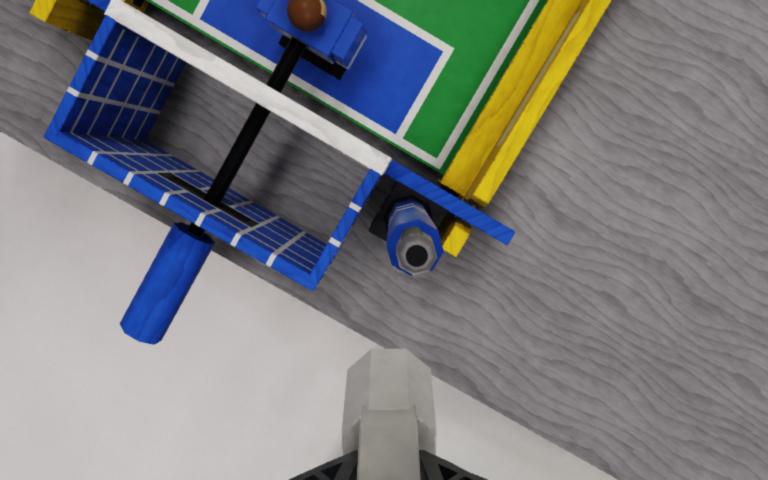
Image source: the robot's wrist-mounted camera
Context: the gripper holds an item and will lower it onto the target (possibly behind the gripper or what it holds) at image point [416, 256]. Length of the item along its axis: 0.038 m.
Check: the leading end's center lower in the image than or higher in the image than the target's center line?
Lower
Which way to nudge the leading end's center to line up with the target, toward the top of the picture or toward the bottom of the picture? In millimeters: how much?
Up, 24 mm
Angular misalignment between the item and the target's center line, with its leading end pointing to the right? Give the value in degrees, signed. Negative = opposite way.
-1
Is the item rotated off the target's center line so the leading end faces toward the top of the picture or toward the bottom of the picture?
Up
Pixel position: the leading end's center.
[389, 382]
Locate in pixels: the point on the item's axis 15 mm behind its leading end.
[389, 435]
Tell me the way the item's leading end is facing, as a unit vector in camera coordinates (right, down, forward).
[0.01, -0.43, 0.90]
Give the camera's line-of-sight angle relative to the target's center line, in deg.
8 deg
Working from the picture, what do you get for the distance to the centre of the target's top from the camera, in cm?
13.6 cm
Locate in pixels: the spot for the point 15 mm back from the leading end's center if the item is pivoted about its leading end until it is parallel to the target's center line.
[388, 410]
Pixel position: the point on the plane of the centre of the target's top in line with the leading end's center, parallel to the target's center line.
[389, 368]
